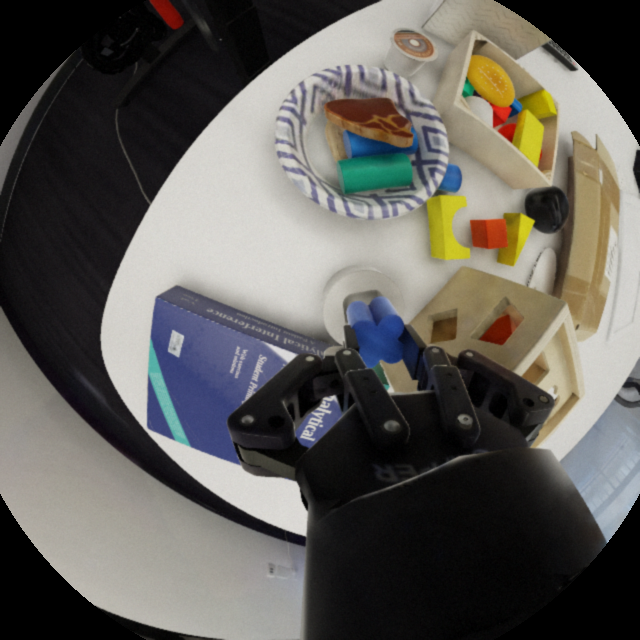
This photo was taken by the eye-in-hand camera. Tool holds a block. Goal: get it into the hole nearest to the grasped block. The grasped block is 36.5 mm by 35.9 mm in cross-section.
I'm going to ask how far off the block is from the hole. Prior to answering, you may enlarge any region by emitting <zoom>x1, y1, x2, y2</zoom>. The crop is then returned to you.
<zoom>320, 260, 420, 360</zoom>
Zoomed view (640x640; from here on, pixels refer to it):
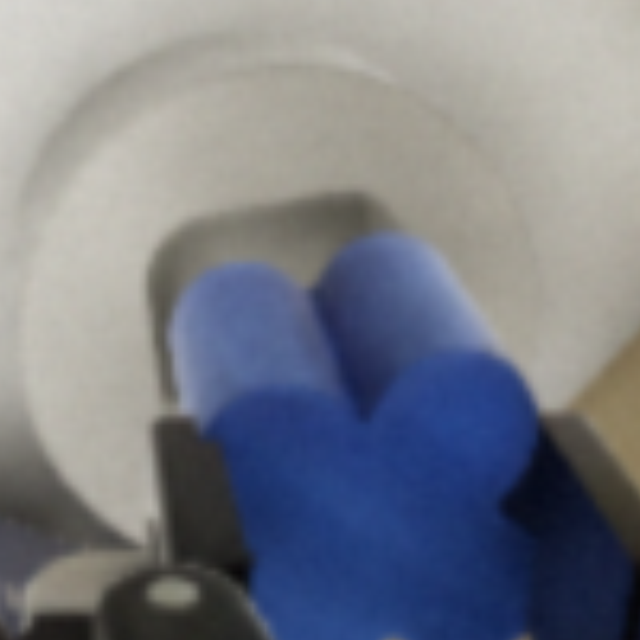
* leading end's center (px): (324, 384)
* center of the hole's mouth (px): (287, 333)
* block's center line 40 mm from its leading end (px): (379, 532)
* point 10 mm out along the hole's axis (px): (302, 357)
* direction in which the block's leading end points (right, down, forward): [0.04, -0.37, 0.93]
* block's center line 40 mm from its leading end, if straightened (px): (408, 518)
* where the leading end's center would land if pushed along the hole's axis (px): (290, 331)
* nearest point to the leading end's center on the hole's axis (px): (320, 386)

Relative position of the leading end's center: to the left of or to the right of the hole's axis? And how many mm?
0 mm

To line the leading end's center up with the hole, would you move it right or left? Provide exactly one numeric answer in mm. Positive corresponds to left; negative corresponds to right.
0

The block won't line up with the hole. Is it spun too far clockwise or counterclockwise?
It's spun 2.5° too far counterclockwise.

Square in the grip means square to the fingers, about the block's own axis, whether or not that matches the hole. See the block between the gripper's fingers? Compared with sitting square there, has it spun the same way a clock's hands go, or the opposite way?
It has spun the opposite way to a clock's hands, by 11.5°.

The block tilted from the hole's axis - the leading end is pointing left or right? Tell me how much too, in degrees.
right, 4.1°
